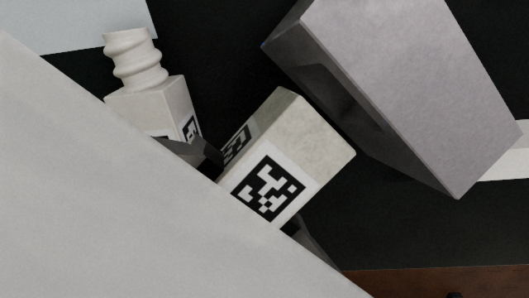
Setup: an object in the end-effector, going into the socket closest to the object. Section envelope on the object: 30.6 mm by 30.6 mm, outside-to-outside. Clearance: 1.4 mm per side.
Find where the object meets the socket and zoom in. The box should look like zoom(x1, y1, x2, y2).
zoom(190, 0, 470, 280)
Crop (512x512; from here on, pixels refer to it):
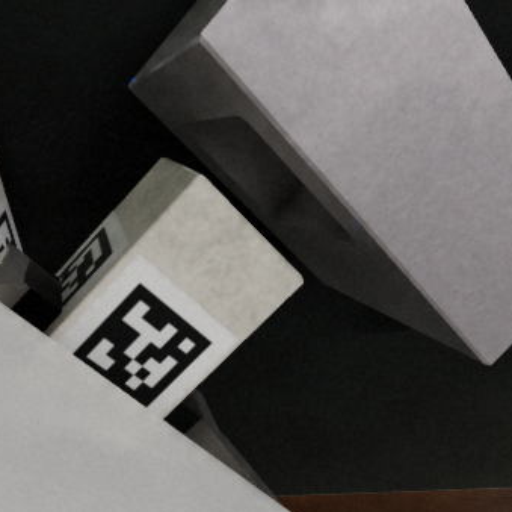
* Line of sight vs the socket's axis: 75.6 degrees
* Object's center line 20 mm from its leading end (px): x=162, y=280

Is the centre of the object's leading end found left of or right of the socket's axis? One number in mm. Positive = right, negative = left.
-0.3
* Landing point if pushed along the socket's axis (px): x=257, y=178

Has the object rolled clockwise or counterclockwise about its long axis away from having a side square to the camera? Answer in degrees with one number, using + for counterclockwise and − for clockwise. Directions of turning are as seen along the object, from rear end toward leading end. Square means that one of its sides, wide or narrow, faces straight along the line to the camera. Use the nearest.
-24.0
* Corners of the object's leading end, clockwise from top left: x=162, y=154, x=201, y=172, x=307, y=281, x=245, y=237
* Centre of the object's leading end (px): x=228, y=212

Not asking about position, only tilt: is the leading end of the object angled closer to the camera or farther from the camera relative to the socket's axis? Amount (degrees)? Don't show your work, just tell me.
4.0 degrees closer

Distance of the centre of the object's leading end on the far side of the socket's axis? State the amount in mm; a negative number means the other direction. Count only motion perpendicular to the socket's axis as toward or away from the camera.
0.5
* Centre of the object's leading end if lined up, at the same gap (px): x=229, y=212
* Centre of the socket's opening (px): x=259, y=178

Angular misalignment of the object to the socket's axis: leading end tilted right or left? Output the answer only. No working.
Right
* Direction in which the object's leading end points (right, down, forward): [0.68, -0.72, -0.16]
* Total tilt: 4.8 degrees
